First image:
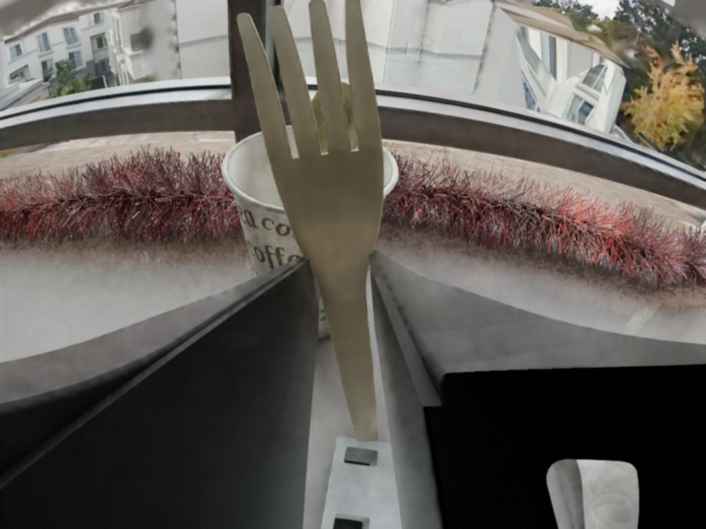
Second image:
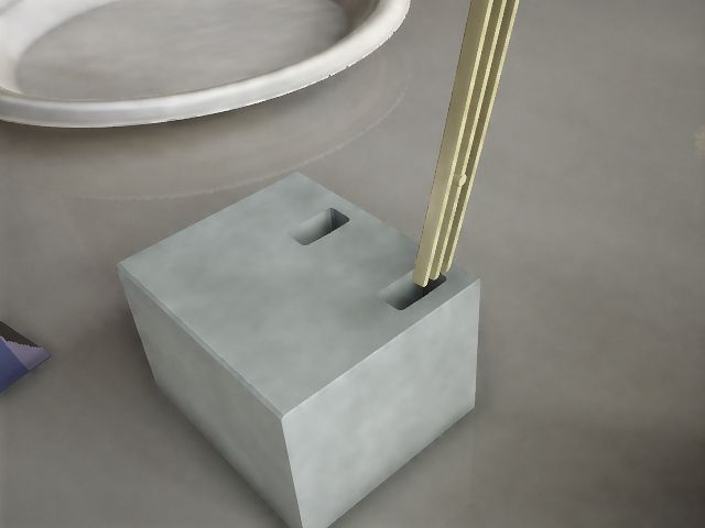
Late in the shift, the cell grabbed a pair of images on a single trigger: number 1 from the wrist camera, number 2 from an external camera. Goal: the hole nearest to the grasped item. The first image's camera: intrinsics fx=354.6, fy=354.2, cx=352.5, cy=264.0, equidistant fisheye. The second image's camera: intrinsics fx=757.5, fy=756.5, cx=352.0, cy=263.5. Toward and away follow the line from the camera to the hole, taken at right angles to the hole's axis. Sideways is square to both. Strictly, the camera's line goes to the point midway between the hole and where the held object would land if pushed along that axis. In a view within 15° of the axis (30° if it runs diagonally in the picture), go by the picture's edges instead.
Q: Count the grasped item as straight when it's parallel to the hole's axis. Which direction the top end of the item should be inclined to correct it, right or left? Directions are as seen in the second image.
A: It should be inclined to the left.

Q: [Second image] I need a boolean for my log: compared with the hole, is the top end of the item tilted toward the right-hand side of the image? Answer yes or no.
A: yes

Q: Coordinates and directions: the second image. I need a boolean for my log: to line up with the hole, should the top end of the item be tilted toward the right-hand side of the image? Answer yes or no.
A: no

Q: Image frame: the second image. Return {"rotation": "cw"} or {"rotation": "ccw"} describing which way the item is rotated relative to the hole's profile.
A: {"rotation": "ccw"}

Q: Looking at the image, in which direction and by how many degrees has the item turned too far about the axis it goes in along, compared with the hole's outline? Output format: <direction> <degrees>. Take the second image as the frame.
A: counterclockwise 8.4

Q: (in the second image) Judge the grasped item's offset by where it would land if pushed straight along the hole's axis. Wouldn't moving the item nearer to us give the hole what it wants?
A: No

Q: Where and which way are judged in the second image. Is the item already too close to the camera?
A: Yes

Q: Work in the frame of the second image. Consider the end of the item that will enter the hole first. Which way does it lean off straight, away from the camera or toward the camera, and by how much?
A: Toward the camera, 5.0°

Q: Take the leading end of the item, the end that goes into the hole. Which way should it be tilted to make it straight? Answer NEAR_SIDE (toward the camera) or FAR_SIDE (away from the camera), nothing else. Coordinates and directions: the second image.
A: FAR_SIDE

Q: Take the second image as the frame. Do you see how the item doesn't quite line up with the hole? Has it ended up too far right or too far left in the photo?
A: It's ended up too far right.
